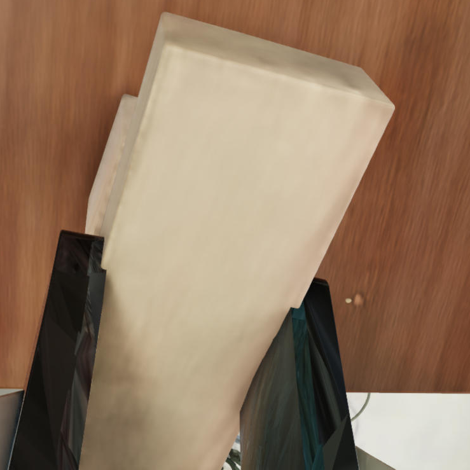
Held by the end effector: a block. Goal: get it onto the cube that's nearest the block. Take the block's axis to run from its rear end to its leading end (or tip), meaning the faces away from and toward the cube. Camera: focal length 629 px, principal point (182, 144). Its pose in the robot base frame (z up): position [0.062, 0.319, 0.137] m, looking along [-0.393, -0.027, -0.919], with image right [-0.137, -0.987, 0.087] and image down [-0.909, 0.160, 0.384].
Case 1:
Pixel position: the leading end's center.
(174, 285)

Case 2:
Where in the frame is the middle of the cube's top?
(170, 226)

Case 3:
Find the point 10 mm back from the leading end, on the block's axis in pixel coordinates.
(177, 328)

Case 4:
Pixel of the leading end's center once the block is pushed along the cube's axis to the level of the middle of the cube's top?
(167, 228)

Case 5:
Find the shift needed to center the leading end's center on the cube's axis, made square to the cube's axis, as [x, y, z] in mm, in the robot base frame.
[0.3, -0.7, 0.0]

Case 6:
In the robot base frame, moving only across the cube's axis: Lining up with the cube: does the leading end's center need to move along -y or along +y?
-y

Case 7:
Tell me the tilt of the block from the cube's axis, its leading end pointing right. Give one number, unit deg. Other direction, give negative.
3

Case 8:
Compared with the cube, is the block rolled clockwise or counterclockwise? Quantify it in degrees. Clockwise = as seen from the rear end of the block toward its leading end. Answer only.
counterclockwise, 4°

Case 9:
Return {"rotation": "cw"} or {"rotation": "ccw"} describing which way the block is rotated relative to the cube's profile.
{"rotation": "ccw"}

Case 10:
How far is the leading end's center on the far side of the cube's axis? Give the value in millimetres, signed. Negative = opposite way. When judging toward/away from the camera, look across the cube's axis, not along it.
0.3

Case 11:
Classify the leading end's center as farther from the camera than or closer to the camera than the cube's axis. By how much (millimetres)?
farther, 0.3 mm

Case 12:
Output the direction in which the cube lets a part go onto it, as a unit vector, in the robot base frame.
[0.00, 0.00, -1.00]

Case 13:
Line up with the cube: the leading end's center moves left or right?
right

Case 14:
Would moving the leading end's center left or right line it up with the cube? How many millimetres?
right, 0.6 mm

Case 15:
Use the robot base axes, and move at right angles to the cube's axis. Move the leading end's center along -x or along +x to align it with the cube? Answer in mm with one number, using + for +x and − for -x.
0.3

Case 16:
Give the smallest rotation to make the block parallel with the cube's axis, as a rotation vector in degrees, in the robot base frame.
[3, 4, 0]
